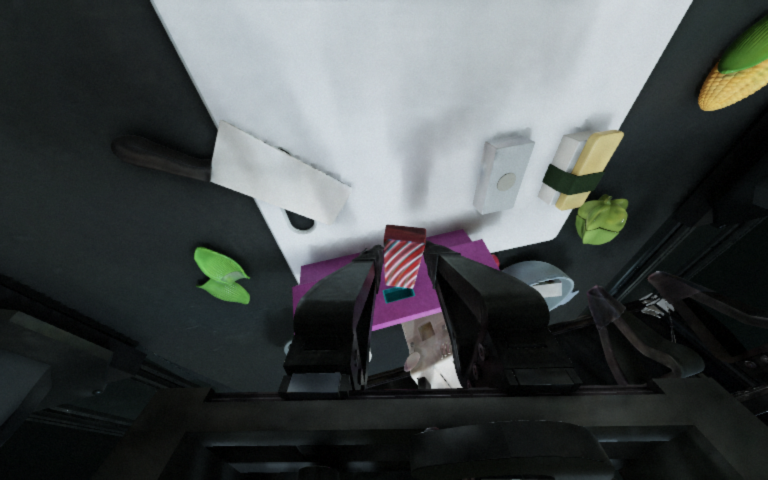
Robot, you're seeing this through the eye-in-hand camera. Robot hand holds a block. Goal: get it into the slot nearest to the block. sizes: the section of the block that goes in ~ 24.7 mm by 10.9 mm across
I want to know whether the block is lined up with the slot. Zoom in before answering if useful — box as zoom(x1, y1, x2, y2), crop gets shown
zoom(340, 210, 460, 330)
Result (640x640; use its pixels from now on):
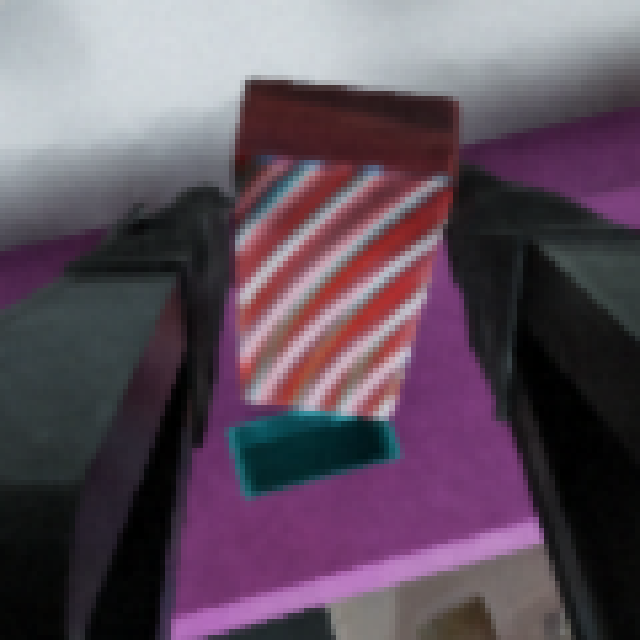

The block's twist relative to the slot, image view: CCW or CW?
CW

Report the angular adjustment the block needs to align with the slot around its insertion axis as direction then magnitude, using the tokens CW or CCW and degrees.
CCW 22

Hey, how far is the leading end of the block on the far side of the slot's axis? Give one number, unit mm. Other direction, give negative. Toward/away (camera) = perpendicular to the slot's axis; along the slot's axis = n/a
+5

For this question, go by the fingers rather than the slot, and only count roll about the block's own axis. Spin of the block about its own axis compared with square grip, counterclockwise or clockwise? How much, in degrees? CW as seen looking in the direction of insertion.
9 degrees clockwise

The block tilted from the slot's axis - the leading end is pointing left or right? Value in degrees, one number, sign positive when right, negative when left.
-1

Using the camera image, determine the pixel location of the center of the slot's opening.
[313, 442]

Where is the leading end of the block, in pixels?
[318, 379]

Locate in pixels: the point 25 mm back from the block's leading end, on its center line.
[325, 315]

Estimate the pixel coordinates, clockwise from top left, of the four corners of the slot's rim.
[233, 429], [373, 392], [394, 456], [250, 494]

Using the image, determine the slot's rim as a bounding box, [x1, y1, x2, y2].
[233, 392, 394, 494]

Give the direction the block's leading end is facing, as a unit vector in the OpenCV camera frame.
[0.01, 0.53, 0.85]

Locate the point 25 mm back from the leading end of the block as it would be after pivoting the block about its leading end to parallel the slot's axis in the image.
[321, 316]

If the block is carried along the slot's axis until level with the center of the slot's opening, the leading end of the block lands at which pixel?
[316, 414]
